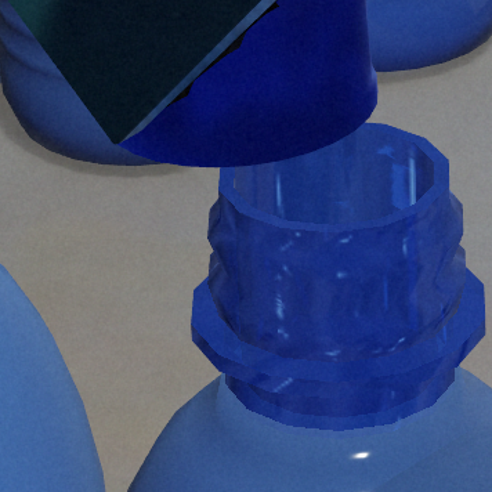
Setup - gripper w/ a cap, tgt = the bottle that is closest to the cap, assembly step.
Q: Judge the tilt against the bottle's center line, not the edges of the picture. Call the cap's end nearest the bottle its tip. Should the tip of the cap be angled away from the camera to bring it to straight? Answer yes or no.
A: yes
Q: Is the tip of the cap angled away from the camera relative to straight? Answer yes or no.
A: no
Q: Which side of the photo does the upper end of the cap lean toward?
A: The left.
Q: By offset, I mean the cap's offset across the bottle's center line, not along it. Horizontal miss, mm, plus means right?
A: -9 mm
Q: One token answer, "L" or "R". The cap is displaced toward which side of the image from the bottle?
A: L
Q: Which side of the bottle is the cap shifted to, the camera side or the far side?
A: The far side, 11 mm.
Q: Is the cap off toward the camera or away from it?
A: away
